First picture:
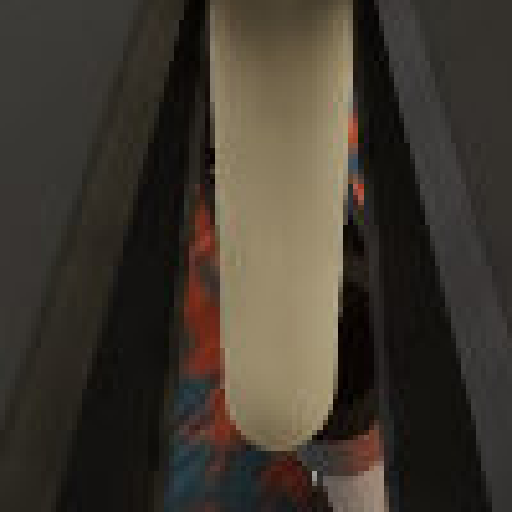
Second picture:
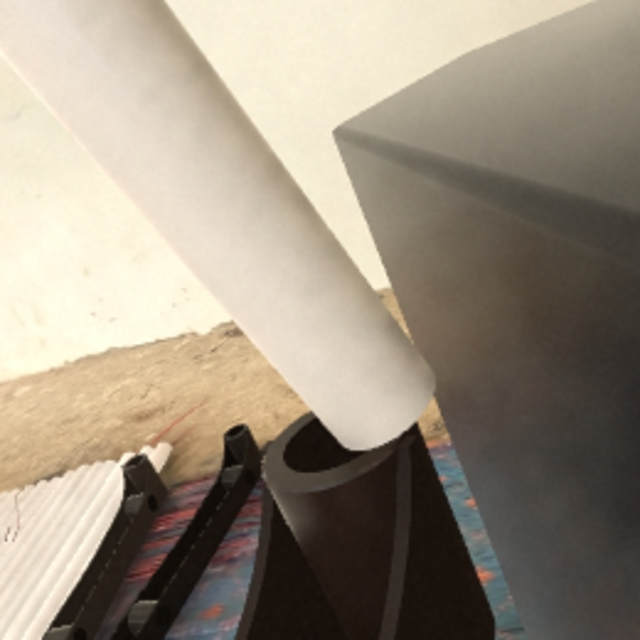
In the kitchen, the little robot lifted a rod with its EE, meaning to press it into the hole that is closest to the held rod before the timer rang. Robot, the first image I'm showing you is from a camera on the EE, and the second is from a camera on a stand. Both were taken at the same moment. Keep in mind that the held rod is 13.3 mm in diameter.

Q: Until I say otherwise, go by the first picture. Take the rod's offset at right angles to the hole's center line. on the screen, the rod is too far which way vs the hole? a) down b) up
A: a
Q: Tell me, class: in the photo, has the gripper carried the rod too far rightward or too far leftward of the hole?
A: It has carried it too far leftward.
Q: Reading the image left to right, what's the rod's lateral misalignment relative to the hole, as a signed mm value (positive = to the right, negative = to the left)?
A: -6.0 mm
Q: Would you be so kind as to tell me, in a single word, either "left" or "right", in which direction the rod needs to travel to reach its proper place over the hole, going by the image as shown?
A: right
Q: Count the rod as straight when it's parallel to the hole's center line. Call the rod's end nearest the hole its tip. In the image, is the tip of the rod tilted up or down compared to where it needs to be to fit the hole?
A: down
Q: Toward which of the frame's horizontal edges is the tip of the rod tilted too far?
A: Toward the bottom edge
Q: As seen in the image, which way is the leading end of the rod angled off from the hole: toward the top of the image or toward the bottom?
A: bottom
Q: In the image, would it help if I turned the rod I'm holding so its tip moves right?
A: Yes
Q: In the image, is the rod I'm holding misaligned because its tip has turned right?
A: No
